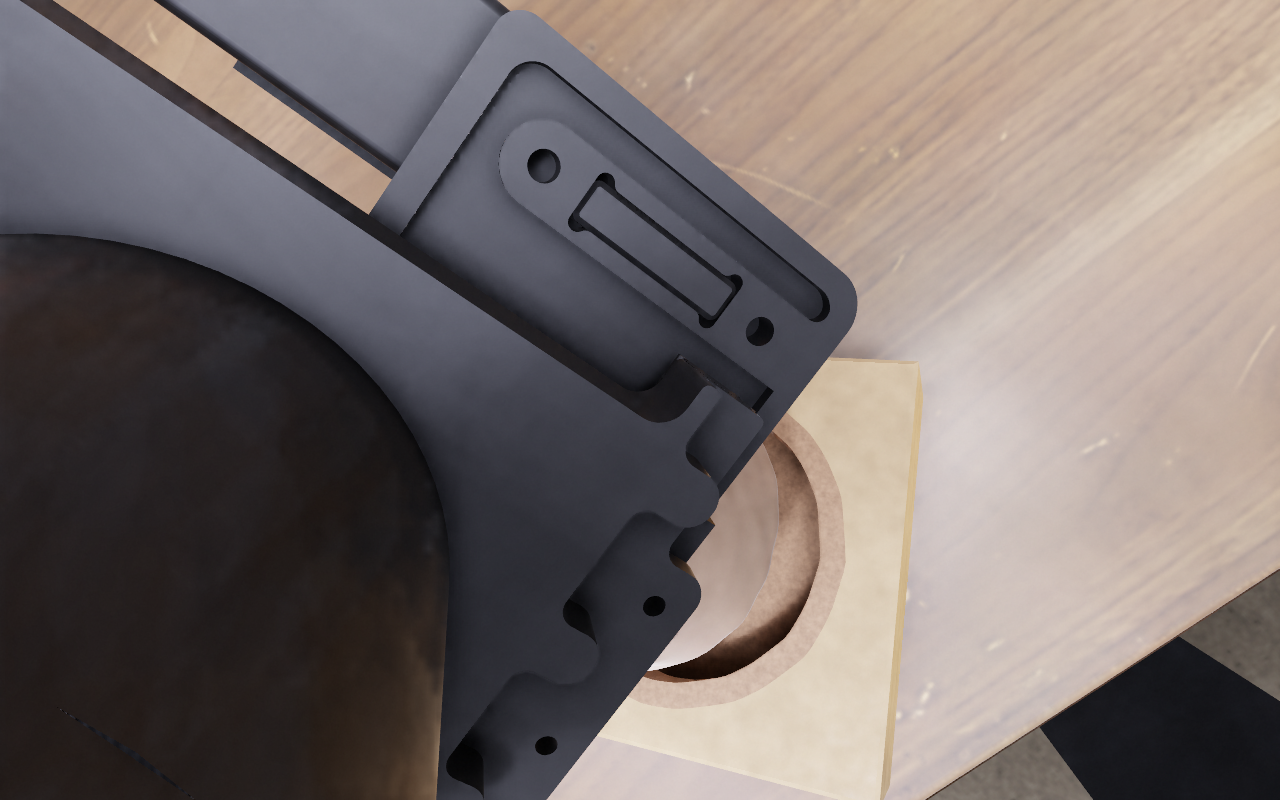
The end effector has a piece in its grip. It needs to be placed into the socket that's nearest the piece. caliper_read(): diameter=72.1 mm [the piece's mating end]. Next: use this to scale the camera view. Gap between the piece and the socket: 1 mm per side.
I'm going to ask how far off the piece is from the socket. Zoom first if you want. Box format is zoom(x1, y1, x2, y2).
zoom(500, 290, 1010, 800)
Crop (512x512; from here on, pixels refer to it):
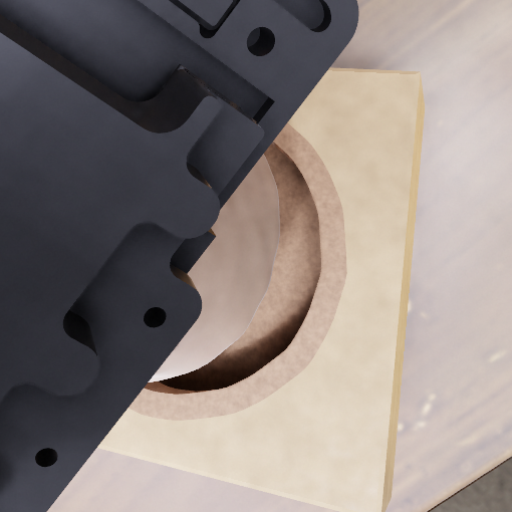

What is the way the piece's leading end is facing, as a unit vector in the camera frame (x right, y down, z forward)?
[0.55, 0.29, 0.79]

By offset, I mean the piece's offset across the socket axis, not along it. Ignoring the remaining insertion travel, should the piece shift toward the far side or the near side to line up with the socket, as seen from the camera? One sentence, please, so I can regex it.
It should shift toward the near side.

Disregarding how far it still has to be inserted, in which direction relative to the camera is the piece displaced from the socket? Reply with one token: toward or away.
away

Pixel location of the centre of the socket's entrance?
(179, 245)

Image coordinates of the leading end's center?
(151, 232)

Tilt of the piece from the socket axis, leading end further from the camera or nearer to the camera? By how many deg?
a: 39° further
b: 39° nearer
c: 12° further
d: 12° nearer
d

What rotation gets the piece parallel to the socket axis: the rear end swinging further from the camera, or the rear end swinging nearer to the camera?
nearer

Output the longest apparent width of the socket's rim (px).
285

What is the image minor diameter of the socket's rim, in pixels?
266

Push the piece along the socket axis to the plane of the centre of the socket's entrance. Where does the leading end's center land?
(167, 238)

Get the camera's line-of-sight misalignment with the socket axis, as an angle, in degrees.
20

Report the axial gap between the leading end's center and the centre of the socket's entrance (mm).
12.2

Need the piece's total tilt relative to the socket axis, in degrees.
12
